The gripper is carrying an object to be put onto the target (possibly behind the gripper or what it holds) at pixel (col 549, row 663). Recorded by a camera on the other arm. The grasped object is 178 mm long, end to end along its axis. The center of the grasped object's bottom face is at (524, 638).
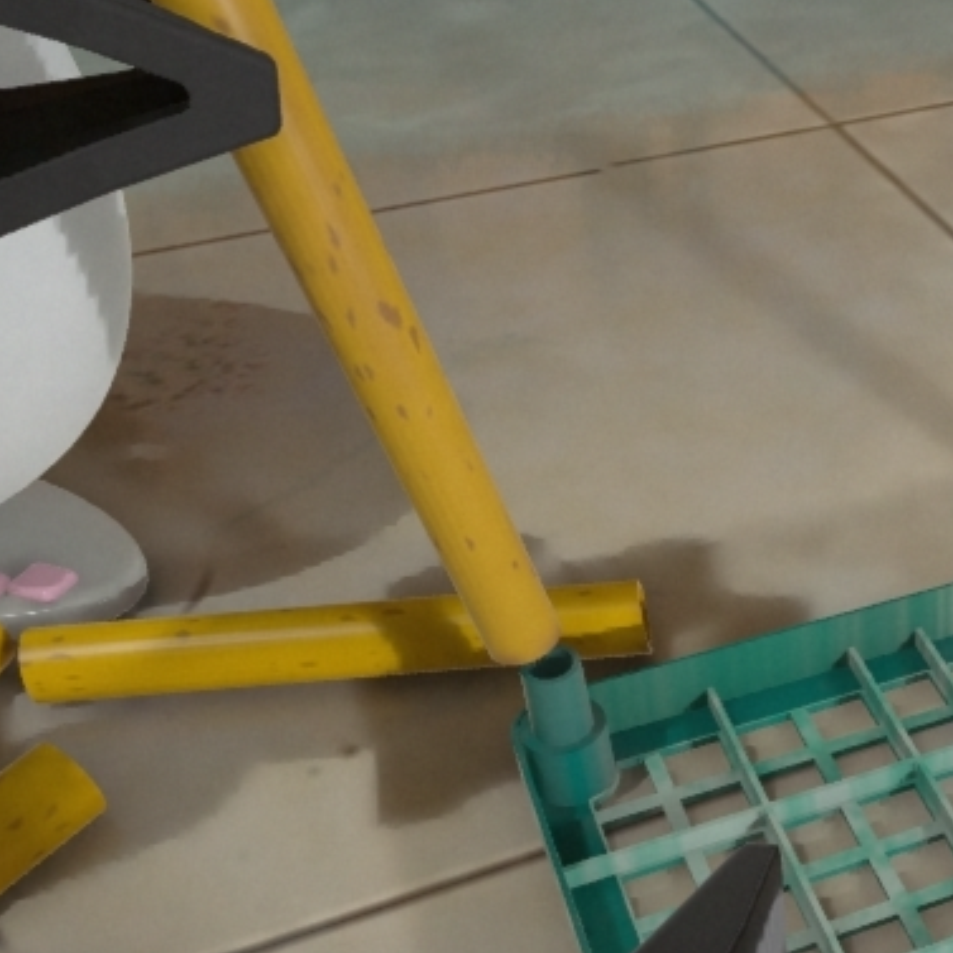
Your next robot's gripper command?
Swing the object's top 10° right, pivoting on its leading end. Shift the object 5 mm right and 6 mm towards the camera. Then push it straight on.
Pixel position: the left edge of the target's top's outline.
(519, 670)
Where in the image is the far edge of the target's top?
(545, 645)
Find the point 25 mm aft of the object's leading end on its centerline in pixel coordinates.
(490, 567)
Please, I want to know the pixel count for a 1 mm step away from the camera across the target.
2.5
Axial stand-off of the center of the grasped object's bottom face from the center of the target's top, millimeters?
5 mm
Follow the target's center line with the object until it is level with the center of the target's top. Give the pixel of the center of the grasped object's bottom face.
(528, 652)
